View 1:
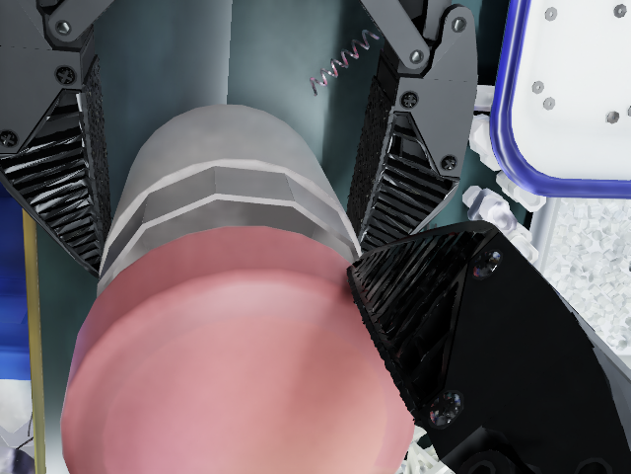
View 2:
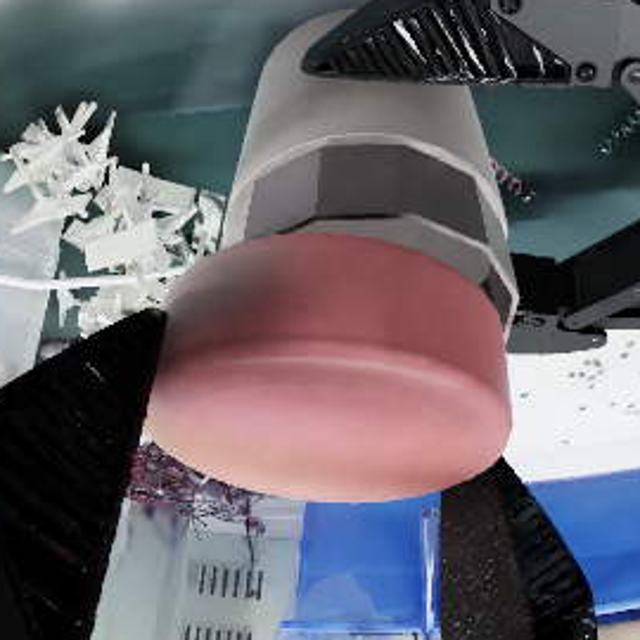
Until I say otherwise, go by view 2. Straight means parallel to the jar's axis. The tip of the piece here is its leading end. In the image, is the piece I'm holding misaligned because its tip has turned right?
Yes

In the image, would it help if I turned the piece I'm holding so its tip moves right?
No

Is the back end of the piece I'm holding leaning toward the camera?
No.

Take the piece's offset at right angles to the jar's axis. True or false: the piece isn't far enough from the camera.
False

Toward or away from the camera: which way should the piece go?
Toward the camera

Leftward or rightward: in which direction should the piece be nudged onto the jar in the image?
Rightward

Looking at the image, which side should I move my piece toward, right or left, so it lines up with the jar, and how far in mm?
Right, 8.4 mm

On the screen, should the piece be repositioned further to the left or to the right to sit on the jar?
It should be repositioned further to the right.
